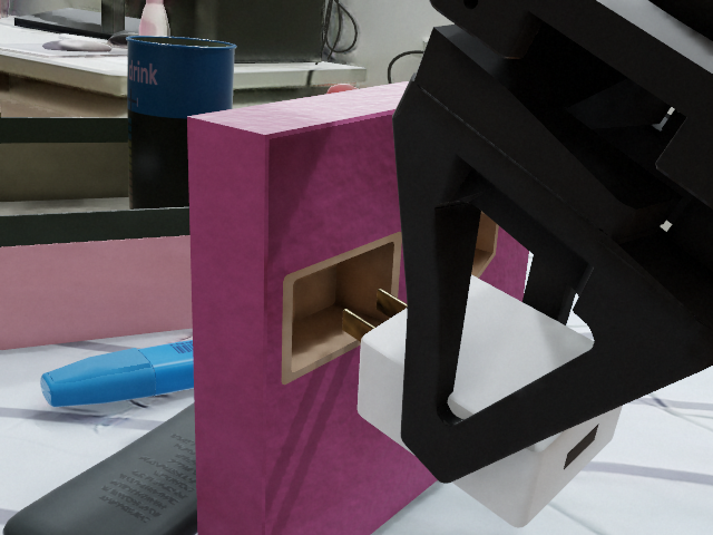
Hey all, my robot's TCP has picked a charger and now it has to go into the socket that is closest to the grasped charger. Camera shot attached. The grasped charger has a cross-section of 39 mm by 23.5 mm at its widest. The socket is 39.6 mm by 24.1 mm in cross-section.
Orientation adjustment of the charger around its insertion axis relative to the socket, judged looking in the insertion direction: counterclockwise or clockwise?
clockwise
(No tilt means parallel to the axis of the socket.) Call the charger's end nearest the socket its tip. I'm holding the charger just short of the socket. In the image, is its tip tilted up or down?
Up
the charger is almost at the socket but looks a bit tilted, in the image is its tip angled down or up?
its tip is angled up.
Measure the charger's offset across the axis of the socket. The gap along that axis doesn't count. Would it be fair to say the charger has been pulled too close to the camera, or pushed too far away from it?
pushed
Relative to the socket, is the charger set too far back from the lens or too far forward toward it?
Too far back from the lens, 5.2 mm.
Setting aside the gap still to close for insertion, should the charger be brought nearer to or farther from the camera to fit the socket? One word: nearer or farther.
nearer
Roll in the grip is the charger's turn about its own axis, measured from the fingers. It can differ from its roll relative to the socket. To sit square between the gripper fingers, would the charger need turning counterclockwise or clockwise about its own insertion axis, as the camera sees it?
Clockwise
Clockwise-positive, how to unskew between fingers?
+16°
